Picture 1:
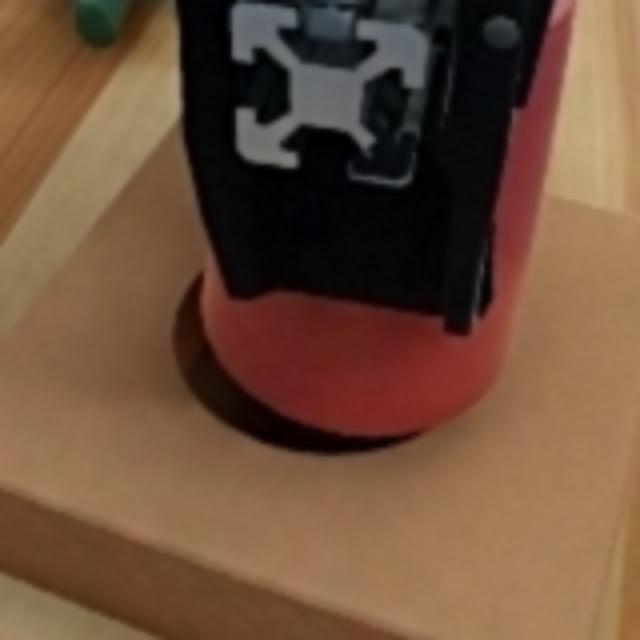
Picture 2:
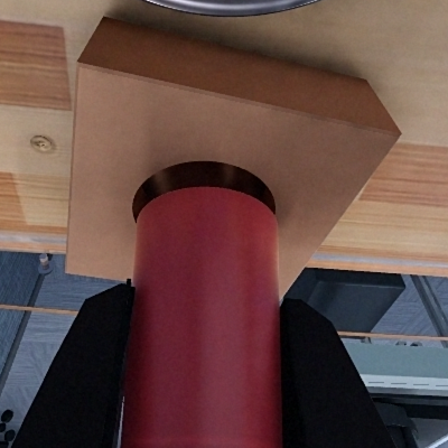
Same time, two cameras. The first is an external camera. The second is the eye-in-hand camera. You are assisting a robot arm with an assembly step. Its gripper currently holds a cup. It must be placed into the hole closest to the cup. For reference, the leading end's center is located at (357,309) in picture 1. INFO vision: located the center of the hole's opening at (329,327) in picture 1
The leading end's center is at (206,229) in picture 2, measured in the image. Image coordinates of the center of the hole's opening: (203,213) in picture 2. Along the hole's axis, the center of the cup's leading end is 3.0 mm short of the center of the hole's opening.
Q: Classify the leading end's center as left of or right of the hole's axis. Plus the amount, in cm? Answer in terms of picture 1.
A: 0.38 cm right
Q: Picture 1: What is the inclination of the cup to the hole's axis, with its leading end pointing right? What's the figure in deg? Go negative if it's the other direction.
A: -6
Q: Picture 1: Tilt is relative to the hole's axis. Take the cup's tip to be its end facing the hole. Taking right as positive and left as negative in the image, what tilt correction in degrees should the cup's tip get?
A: 6°
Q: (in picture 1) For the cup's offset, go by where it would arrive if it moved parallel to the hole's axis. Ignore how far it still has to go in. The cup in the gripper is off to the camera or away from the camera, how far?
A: Away from the camera, 0.7 mm.
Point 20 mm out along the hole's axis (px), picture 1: (331,214)
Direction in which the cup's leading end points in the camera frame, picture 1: [0.02, 0.63, 0.78]
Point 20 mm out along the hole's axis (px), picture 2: (203,274)
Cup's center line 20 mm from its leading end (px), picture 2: (205,296)
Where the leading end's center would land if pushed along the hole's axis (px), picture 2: (206,221)
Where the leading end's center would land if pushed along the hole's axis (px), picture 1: (357,324)
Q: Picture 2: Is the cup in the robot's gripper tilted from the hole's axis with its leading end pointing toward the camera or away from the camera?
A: Toward
